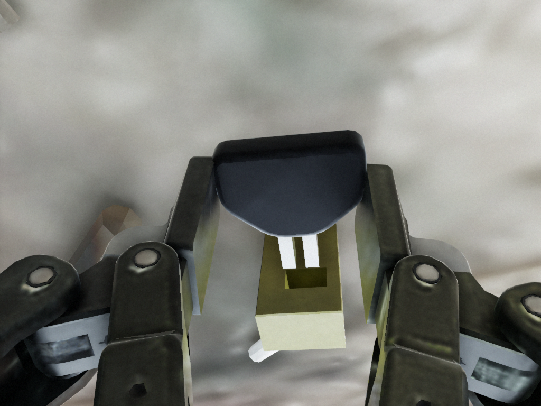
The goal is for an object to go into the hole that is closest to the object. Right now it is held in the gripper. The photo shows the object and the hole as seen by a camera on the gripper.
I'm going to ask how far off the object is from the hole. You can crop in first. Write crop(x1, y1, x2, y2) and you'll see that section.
crop(190, 150, 380, 340)
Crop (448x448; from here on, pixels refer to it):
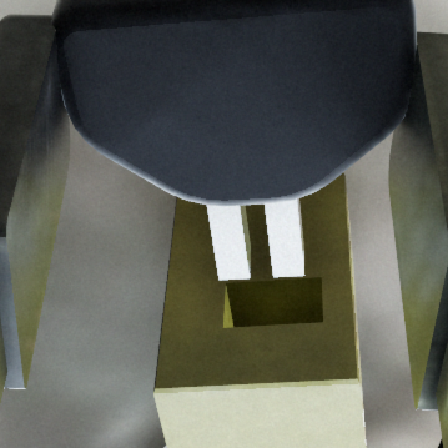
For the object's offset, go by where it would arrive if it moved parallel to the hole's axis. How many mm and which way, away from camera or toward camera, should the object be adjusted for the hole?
4.8 mm away from the camera.
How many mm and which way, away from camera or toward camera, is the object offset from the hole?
4.8 mm toward the camera.
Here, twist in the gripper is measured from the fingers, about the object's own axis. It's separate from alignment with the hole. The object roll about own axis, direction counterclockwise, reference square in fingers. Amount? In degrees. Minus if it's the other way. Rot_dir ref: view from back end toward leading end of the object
-1
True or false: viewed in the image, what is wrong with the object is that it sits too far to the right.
False
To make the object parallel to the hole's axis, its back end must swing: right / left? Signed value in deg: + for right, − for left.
-1
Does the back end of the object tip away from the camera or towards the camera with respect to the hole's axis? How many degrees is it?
0°
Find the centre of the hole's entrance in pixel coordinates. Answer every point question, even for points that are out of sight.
x=273, y=302
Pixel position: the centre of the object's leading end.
x=261, y=261
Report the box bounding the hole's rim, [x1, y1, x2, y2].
[223, 277, 323, 327]
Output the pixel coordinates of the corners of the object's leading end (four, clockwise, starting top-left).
x=220, y=248, x=303, y=243, x=304, y=275, x=218, y=280
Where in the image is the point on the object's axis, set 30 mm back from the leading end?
x=237, y=70
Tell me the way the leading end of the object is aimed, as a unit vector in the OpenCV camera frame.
[0.13, 0.80, 0.59]
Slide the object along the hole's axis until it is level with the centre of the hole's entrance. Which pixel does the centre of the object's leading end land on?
x=272, y=327
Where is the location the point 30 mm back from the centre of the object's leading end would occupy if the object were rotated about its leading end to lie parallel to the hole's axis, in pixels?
x=232, y=70
